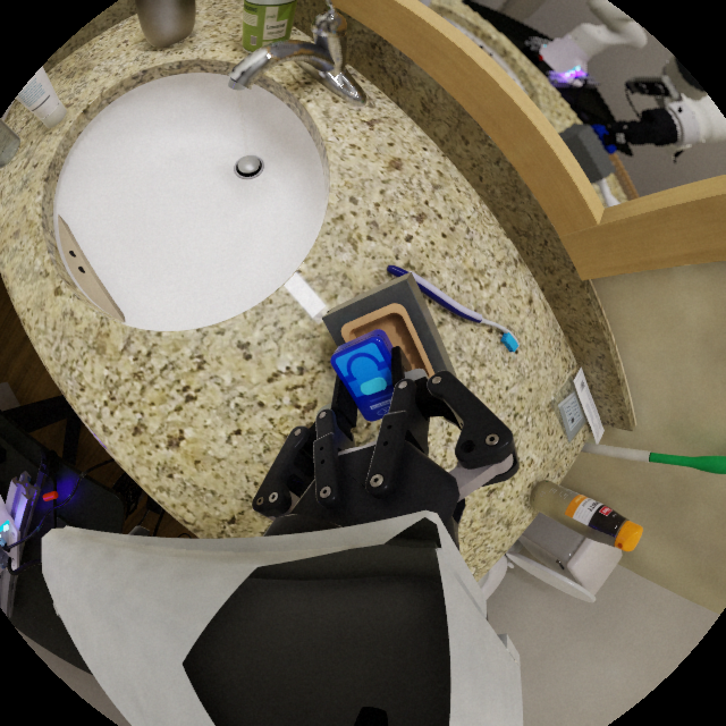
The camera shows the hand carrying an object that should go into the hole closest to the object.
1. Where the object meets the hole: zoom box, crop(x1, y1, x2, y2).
crop(300, 290, 470, 460)
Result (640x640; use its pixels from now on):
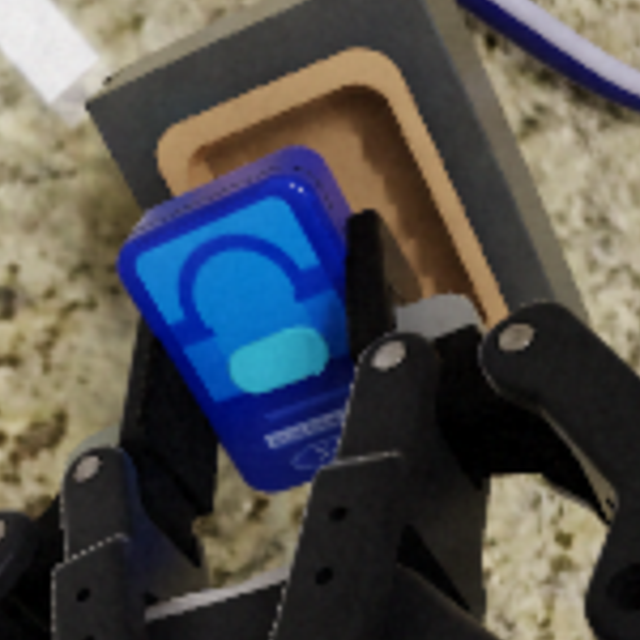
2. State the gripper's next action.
Swing the object's back end 3 deg left, pivoting on its leading end. Move the object 5 mm right and 5 mm toward the camera. Then slide it straight in.
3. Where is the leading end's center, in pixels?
x=290, y=303
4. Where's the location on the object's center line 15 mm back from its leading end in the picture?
x=277, y=341
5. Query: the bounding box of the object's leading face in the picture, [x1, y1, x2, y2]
[131, 132, 445, 450]
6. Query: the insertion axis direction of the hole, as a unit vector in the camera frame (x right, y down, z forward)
[0.24, -0.43, 0.87]
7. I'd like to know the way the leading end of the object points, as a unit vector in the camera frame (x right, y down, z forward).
[0.19, -0.43, 0.88]
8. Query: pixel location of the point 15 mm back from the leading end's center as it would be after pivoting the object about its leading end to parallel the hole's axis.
x=273, y=342
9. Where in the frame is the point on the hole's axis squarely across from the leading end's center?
x=325, y=290
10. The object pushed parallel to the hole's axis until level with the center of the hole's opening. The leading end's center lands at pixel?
x=307, y=264
